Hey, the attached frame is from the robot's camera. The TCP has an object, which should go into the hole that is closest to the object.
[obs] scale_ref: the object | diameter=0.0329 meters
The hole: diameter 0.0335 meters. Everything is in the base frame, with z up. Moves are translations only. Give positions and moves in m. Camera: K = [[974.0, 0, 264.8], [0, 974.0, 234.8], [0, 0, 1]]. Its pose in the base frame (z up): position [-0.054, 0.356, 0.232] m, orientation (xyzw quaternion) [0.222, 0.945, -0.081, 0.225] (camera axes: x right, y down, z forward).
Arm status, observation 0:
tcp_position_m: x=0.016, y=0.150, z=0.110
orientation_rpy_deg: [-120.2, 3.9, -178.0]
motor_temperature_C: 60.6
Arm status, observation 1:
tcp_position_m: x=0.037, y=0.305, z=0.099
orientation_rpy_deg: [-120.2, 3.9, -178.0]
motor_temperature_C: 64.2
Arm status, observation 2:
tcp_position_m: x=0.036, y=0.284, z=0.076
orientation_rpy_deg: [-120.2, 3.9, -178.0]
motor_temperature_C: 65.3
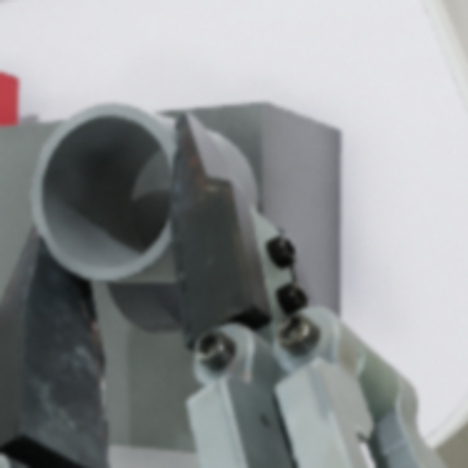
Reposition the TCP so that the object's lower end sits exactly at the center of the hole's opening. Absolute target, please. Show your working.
Now at x=0.036, y=0.284, z=0.076
Move by x=0.018, y=0.004, z=-0.012
x: 0.036 + 0.018 = 0.054
y: 0.284 + 0.004 = 0.288
z: 0.076 - 0.012 = 0.064
Final answer: x=0.054, y=0.288, z=0.064
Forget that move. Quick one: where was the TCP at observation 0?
x=0.016, y=0.150, z=0.110
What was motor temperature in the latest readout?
65.3 C
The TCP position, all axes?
x=0.036, y=0.284, z=0.076
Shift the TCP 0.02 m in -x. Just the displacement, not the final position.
x=-0.020, y=0.000, z=0.000
